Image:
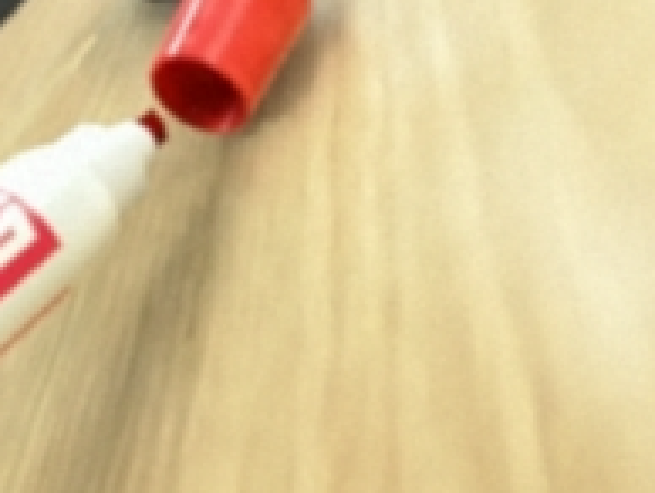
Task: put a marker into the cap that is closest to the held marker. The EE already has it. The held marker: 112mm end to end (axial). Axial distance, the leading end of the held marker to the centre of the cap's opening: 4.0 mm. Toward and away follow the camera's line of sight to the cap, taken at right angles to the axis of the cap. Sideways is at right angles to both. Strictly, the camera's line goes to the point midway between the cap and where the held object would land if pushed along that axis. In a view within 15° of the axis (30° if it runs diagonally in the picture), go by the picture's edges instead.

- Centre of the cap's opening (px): (198, 95)
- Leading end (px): (160, 117)
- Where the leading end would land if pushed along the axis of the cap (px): (172, 97)
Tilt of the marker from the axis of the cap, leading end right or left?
Right
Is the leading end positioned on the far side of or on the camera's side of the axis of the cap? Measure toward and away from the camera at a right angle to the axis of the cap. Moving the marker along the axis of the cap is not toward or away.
Far side
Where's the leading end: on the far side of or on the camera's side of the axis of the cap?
Far side
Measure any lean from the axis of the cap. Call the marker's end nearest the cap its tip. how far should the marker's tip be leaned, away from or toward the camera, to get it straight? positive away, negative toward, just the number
-6°
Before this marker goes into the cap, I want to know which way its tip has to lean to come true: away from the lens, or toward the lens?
Toward the lens
